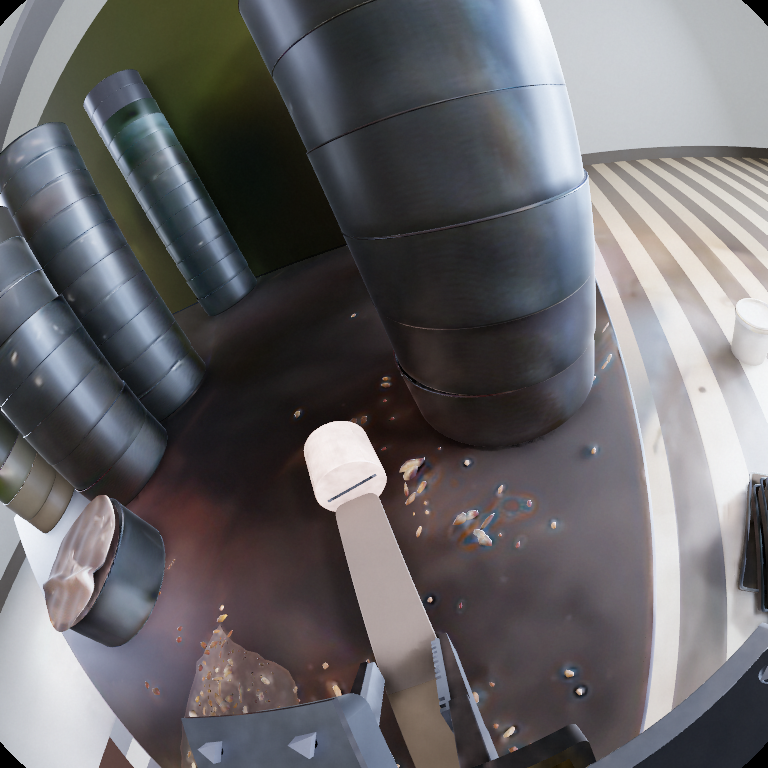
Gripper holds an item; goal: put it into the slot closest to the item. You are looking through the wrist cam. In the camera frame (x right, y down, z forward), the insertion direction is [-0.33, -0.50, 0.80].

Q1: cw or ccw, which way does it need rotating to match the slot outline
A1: ccw

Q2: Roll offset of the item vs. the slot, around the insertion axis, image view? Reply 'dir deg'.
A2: cw 6

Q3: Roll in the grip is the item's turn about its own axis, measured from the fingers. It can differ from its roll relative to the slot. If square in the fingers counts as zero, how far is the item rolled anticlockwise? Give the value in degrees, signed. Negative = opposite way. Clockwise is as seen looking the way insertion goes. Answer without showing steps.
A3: -1

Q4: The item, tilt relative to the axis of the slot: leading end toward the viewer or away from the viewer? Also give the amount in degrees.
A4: 0°

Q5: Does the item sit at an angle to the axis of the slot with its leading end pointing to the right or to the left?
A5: Right

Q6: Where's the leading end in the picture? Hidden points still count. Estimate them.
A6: [354, 498]

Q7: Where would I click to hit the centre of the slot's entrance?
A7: [351, 488]

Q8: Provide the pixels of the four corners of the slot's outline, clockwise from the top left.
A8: [330, 498], [371, 475], [372, 477], [332, 500]

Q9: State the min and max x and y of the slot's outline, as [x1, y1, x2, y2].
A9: [330, 475, 372, 500]

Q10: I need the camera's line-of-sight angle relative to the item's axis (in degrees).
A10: 51

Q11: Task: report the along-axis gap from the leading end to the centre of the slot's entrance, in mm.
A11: 8.9

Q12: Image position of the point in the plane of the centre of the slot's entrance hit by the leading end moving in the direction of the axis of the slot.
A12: [350, 488]
